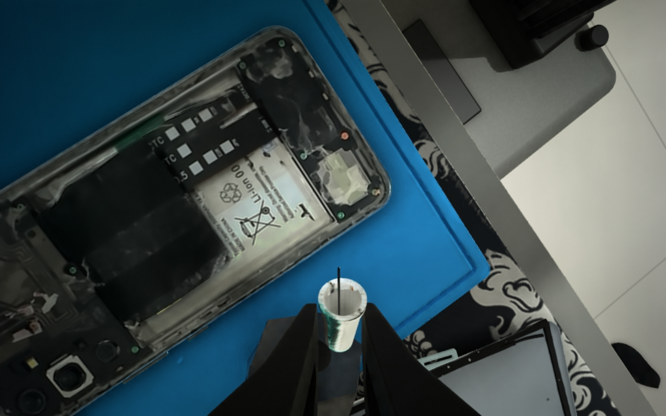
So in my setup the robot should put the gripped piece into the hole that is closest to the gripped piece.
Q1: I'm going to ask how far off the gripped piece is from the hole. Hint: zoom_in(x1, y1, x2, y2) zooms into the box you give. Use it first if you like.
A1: zoom_in(200, 156, 460, 416)
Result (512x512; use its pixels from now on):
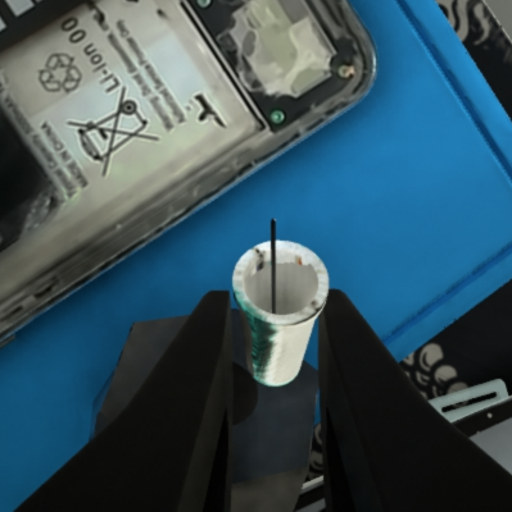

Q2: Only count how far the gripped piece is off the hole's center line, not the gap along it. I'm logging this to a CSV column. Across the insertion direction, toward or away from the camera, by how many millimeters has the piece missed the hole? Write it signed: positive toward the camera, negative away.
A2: -2

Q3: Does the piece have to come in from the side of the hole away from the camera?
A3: Yes

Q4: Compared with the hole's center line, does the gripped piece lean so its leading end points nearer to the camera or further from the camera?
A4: Further

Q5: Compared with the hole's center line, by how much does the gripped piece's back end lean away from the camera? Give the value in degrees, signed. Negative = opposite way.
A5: -17

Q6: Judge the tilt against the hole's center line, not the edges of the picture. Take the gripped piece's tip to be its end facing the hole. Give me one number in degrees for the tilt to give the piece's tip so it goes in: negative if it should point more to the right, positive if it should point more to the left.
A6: +7°

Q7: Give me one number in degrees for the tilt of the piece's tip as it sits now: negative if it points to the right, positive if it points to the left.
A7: -7°

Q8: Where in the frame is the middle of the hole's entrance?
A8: (215, 390)

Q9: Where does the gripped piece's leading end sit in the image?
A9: (273, 362)

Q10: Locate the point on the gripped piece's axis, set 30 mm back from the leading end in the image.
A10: (282, 241)

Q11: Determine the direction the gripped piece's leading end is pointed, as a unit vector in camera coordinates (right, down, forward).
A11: [-0.02, 0.69, 0.72]

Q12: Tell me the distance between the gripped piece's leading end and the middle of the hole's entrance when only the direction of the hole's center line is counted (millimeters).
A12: 7 mm

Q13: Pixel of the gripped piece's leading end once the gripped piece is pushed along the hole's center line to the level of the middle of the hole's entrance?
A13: (263, 395)
